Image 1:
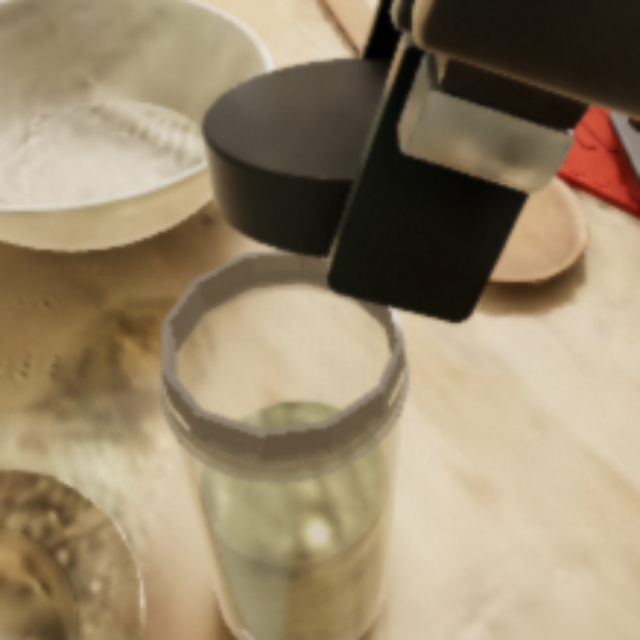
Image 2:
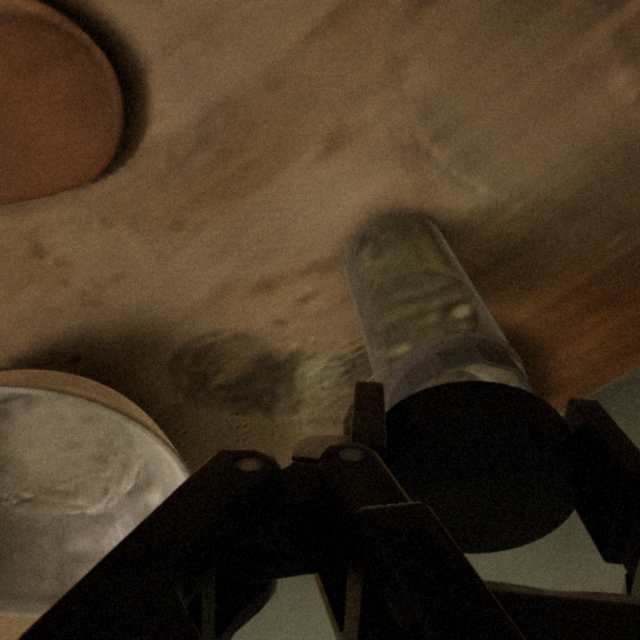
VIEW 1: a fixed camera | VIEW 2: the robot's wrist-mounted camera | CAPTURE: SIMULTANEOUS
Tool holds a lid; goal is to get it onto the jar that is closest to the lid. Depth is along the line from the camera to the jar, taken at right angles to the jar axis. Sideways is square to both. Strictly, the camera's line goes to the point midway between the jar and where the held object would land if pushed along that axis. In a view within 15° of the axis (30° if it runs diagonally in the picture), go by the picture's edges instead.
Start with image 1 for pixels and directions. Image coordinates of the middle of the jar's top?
x=284, y=331

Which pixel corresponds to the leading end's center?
x=365, y=178

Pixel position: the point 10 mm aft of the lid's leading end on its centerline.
x=363, y=123

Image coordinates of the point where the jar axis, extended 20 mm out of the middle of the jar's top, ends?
x=277, y=253

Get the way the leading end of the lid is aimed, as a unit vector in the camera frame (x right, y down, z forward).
[0.00, 0.84, 0.55]

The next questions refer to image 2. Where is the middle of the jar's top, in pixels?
x=465, y=418

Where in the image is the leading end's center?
x=467, y=453

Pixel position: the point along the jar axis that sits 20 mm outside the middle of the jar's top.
x=487, y=467

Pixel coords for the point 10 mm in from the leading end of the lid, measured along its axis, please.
x=471, y=485

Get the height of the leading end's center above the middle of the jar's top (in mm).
28 mm

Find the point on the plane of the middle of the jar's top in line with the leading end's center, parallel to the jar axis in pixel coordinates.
x=437, y=384

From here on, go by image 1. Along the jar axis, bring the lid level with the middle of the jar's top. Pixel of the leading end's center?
x=363, y=289

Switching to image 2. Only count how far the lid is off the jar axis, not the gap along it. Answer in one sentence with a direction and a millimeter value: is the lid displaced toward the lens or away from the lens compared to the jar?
It is displaced 17 mm toward the lens.

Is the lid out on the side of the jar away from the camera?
No

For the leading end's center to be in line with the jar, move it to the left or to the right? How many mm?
Right, 3 mm

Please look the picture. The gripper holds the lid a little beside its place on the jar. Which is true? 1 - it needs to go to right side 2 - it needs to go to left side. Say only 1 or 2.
1

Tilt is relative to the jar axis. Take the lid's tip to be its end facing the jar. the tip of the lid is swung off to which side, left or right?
right

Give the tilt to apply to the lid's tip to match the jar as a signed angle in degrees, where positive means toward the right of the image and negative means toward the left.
-13°

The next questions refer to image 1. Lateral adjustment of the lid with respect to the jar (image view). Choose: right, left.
Left
